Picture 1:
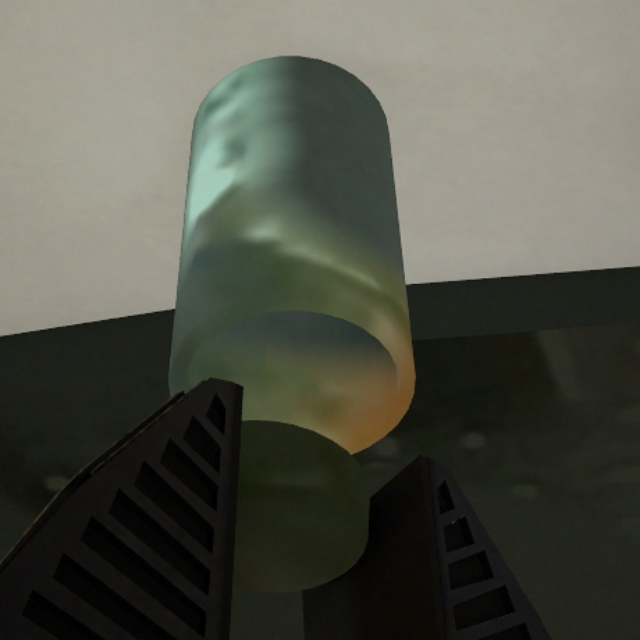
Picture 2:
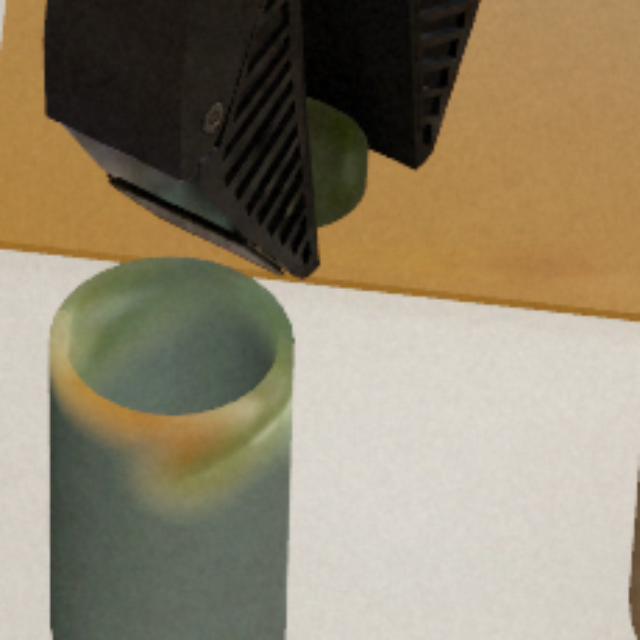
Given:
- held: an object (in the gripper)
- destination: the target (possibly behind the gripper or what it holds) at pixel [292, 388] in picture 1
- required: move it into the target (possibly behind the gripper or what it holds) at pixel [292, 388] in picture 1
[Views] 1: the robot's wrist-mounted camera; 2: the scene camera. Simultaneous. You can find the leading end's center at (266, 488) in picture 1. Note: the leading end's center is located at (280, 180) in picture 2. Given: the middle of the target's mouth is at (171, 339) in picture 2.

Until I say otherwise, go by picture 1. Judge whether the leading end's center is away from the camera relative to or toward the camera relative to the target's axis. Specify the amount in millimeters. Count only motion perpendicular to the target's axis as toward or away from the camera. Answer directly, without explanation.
toward, 16.0 mm

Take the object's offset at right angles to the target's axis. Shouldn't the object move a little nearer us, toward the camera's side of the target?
No

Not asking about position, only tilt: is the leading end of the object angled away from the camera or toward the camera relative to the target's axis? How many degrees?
away, 1°

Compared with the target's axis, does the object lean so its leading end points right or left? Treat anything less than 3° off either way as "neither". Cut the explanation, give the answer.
right

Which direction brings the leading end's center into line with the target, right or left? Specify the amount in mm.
right, 3.5 mm

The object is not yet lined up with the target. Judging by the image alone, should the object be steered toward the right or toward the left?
Toward the right
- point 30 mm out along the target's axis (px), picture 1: (293, 549)
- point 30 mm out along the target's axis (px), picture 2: (173, 199)
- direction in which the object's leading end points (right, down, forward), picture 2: [-0.02, 0.77, 0.63]
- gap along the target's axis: 32.2 mm
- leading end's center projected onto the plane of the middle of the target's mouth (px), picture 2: (276, 330)
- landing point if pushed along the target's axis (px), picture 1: (269, 312)

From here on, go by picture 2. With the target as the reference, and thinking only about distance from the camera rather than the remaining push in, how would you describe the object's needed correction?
Closer to the camera

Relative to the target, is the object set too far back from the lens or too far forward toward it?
Too far back from the lens, 2.4 mm.
